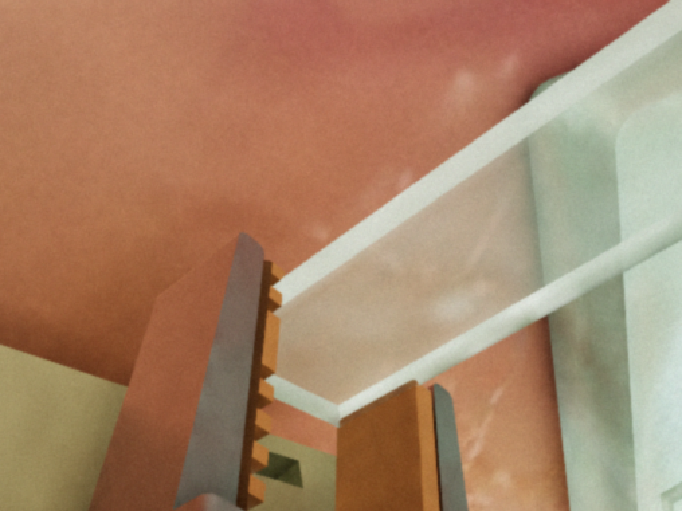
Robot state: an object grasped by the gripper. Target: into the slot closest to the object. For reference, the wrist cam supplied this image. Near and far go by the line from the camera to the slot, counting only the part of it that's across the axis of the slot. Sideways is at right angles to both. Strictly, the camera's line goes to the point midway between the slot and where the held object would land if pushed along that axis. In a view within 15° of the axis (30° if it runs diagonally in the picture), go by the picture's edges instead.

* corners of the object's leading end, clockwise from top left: [198, 338], [338, 405], [341, 428], [198, 363]
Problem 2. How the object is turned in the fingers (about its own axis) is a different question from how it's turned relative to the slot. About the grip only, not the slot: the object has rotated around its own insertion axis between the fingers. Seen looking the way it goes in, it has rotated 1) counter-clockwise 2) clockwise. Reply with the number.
1
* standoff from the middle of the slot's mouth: 15.2 mm
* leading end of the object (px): [273, 385]
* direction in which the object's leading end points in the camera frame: [-0.68, 0.48, 0.56]
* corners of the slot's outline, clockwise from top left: [144, 411], [298, 460], [303, 488], [144, 440]
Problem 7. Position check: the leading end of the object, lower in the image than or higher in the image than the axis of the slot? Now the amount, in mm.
higher, 2.1 mm
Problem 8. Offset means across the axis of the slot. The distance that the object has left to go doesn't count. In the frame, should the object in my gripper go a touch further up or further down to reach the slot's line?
down
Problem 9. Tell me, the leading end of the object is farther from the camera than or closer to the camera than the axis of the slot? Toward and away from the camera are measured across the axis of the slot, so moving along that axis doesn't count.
closer
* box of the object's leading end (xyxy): [198, 338, 341, 428]
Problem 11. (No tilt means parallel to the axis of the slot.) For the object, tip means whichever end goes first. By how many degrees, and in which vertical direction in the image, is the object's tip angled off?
9° up
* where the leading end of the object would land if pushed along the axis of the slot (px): [210, 446]
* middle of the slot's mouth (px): [226, 451]
